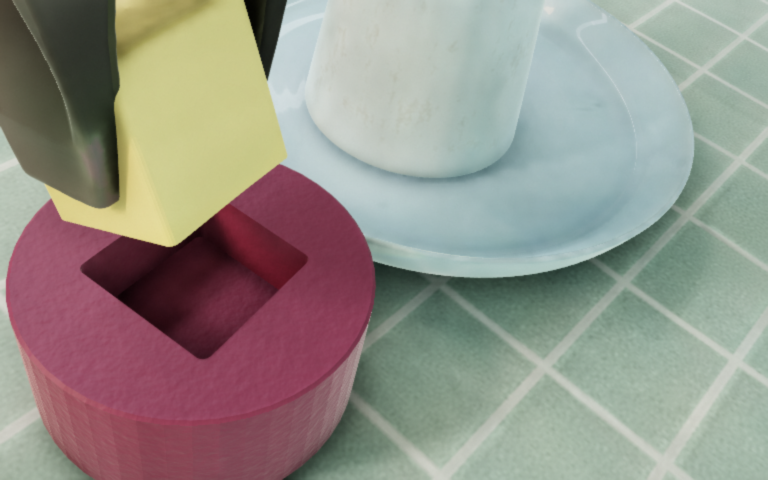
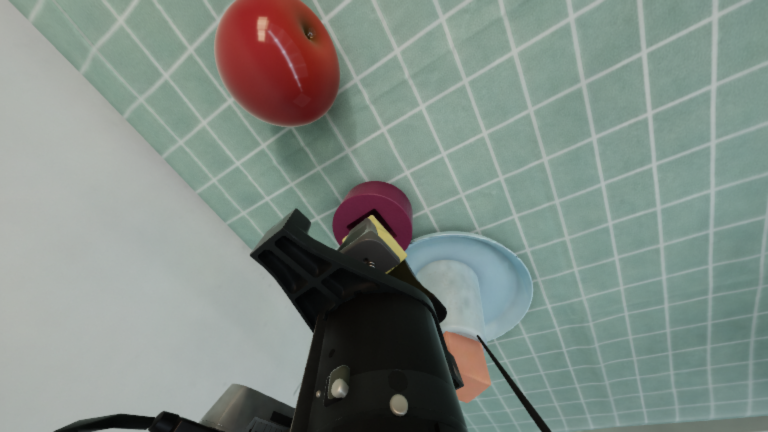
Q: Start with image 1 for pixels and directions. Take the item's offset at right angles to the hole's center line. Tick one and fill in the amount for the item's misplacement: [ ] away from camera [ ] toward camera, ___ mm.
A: Away from camera, 1.3 mm
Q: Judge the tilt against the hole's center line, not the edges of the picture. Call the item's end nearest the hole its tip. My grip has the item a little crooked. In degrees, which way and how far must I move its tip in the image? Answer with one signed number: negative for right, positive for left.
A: 18°
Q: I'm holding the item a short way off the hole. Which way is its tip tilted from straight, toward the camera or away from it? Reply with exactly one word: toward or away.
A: toward
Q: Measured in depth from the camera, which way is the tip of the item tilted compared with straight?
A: Toward the camera
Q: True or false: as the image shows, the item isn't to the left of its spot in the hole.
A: False
